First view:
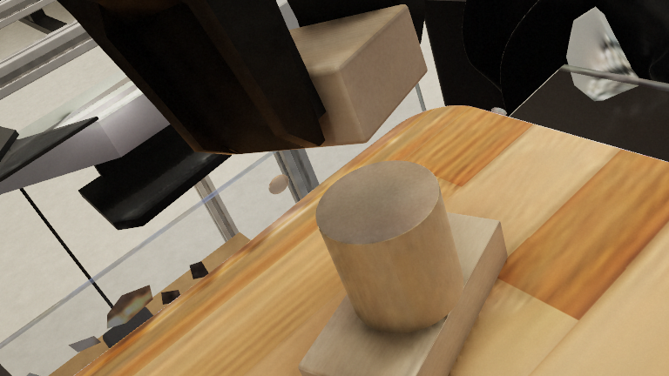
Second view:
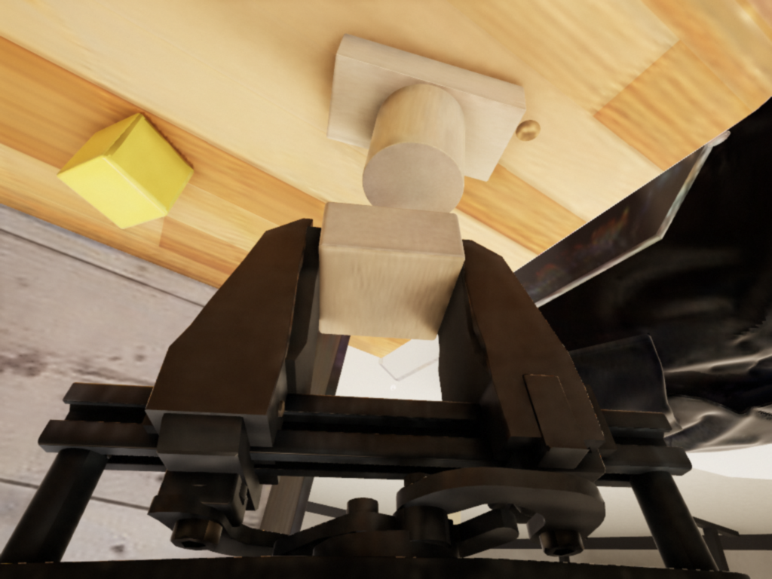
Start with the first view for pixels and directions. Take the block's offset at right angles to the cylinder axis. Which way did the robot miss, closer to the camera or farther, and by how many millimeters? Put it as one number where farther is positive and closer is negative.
-4 mm
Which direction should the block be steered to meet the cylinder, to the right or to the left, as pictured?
It should be steered to the right.
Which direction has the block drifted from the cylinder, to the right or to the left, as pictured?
It has drifted to the left.
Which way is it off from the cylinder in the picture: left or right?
Left
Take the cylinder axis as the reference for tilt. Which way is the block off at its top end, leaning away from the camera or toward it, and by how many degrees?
Away from the camera, 9°
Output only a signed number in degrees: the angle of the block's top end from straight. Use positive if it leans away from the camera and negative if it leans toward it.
9
